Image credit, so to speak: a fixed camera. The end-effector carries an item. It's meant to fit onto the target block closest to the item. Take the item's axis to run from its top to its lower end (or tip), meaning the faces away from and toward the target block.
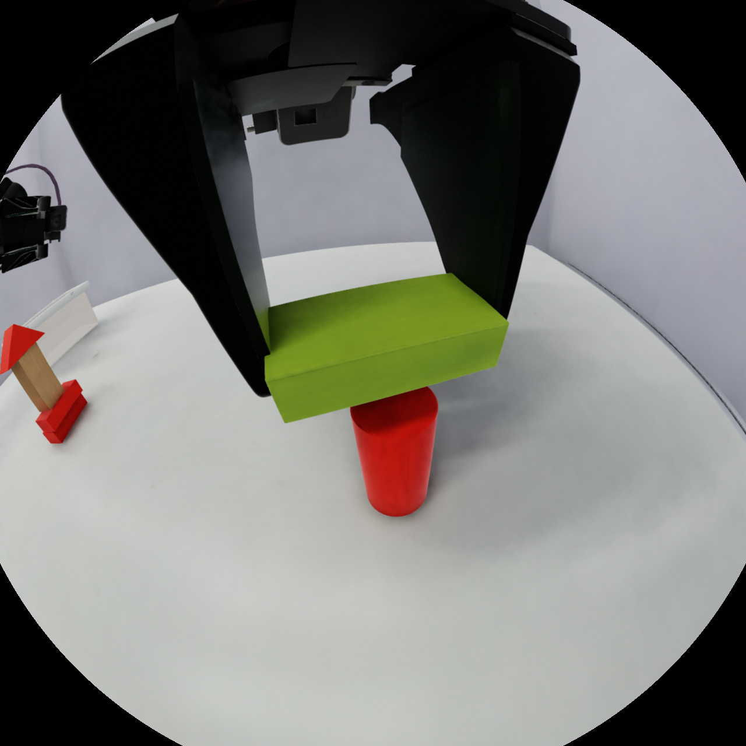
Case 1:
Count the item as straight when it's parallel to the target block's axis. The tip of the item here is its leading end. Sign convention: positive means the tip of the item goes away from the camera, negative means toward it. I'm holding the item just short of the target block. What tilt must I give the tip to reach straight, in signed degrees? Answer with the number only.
-6

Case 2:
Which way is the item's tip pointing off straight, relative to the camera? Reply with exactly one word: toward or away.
away

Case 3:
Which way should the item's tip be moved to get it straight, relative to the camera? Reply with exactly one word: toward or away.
toward

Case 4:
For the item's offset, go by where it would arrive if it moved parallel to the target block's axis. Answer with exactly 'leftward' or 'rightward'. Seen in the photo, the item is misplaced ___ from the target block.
leftward

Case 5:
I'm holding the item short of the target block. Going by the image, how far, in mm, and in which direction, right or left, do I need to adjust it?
2.4 mm, right

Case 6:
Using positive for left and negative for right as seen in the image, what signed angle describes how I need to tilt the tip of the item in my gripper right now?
-2°
